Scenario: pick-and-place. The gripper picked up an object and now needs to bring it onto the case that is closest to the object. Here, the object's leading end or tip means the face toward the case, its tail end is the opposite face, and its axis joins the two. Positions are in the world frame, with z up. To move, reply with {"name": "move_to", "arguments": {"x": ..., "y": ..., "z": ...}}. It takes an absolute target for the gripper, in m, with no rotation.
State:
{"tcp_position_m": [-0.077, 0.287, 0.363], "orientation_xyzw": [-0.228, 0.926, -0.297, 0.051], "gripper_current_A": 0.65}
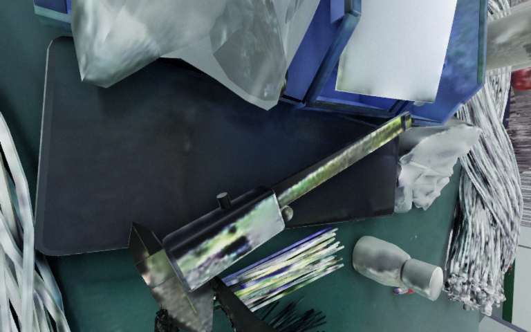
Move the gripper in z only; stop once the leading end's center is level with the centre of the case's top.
{"name": "move_to", "arguments": {"x": -0.077, "y": 0.287, "z": 0.342}}
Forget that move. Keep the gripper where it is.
{"name": "move_to", "arguments": {"x": -0.077, "y": 0.287, "z": 0.363}}
